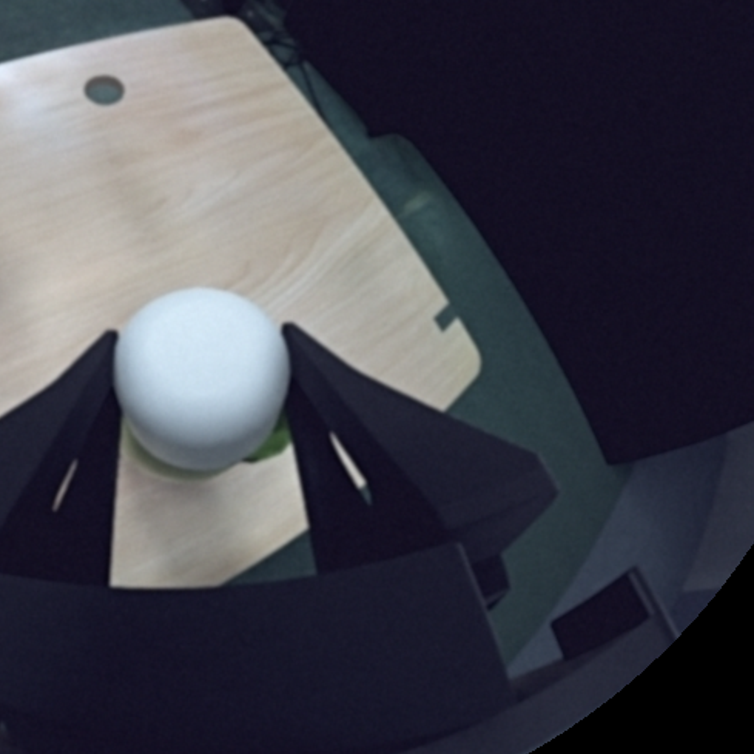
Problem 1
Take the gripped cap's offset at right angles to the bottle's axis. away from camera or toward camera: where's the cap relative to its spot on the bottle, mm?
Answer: toward camera, 15.9 mm

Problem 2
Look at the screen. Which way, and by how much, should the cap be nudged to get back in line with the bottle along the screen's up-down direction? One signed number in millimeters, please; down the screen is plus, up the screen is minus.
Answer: +6.2 mm

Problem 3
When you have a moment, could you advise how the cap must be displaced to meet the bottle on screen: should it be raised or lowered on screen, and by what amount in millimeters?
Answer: Lowered, 6.2 mm

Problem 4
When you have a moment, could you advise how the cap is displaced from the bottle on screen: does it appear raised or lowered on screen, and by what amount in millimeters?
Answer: Raised, 6.2 mm

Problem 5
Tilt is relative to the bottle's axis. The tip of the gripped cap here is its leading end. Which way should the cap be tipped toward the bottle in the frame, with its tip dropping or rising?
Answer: rising

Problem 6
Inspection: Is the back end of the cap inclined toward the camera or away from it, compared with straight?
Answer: The back end is inclined 6.5° toward the camera.
